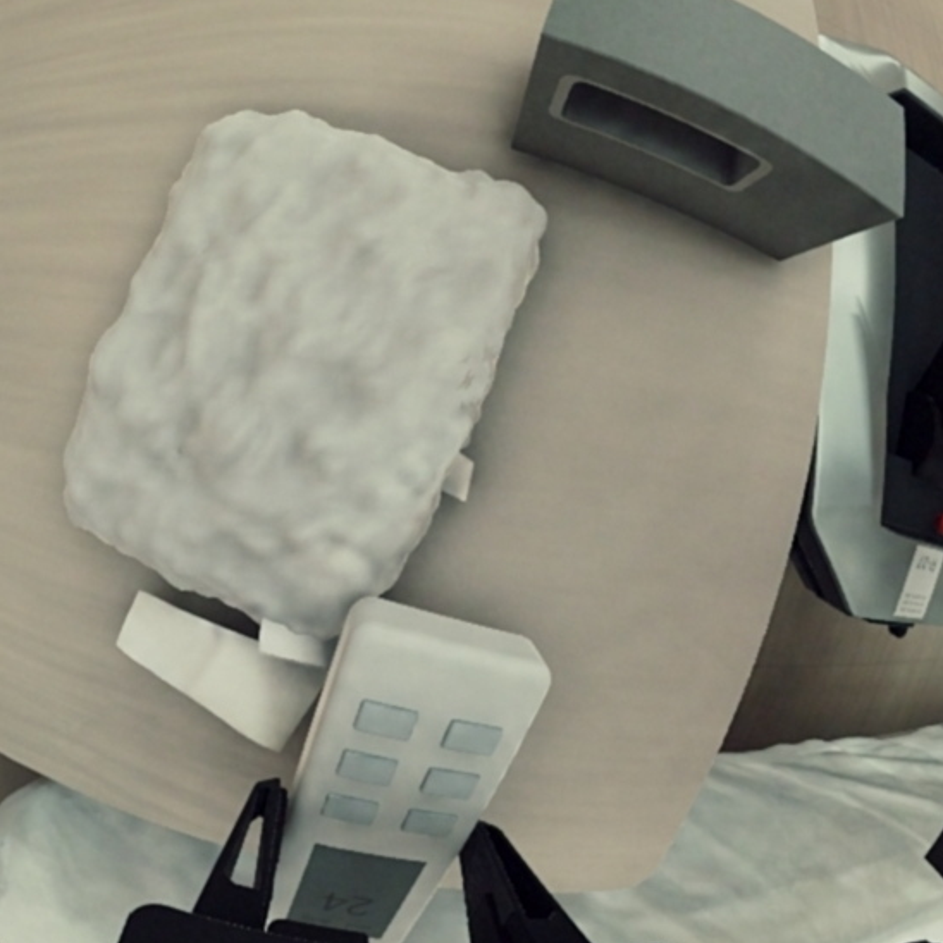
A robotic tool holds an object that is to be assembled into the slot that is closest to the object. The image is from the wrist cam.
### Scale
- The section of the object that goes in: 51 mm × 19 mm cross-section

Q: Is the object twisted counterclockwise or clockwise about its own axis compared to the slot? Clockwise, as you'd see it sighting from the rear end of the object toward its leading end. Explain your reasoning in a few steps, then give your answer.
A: Across its leading end, its midline runs from [364, 605] to [542, 651]
Matched to the slot, that would run from [365, 599] to [545, 657]
So it's rolled about 8° clockwise
=> Clockwise
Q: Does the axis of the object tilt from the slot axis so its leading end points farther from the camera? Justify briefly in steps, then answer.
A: If it were straight, the object would be seen about 113° from end-on
It's seen about 112° from end-on
Its rear end leans 113 - 112 = 1° closer to the camera, so its leading end points farther from the camera
=> Yes
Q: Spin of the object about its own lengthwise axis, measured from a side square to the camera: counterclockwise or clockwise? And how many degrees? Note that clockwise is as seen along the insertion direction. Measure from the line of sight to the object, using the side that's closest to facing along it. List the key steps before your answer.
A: Across its leading end, its midline runs from [364, 605] to [542, 651]
Square to the camera, that would run from [368, 594] to [547, 664]
So it's rolled about 19° clockwise
=> 19° clockwise
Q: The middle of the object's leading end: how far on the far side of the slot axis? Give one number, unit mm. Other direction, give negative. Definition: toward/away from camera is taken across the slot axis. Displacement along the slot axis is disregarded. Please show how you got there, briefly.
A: Leading end at [457, 630], slot at [660, 135]
Gap along the axis ≈ 135.7 mm
Pushed straight in, it lands at [619, 109]
Its miss has a component of 13.7 px closer to the camera
Scale that way ≈ 2.02 px/mm
Offset = 13.7 / 2.02 = 6.8 mm
=> -6.8
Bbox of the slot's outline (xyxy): [558, 78, 765, 188]
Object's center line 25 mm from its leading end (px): [423, 712]
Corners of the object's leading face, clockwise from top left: [364, 590], [532, 635], [554, 668], [364, 621]
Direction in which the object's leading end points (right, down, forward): [0.34, -0.94, -0.09]
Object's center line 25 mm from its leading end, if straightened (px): [427, 712]
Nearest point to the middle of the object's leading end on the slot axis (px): [506, 637]
